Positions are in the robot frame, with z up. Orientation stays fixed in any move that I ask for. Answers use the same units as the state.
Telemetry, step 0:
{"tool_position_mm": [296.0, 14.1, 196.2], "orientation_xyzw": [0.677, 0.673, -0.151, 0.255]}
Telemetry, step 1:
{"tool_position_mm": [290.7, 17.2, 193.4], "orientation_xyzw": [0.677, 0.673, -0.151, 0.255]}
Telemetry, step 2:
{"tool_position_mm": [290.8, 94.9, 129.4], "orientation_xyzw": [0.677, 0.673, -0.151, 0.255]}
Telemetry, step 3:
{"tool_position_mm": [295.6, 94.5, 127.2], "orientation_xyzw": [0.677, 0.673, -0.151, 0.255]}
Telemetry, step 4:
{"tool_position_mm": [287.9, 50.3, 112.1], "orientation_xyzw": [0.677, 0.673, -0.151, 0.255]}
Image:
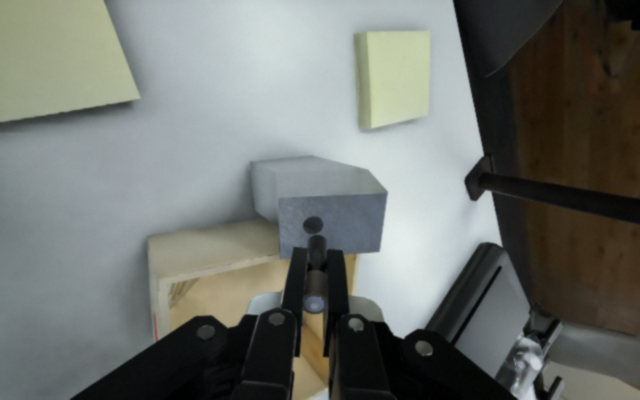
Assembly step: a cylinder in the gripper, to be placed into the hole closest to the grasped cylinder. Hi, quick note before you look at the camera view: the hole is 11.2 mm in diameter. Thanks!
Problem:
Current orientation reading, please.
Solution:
[0.677, 0.673, -0.151, 0.255]

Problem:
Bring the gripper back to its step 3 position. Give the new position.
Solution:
[295.6, 94.5, 127.2]
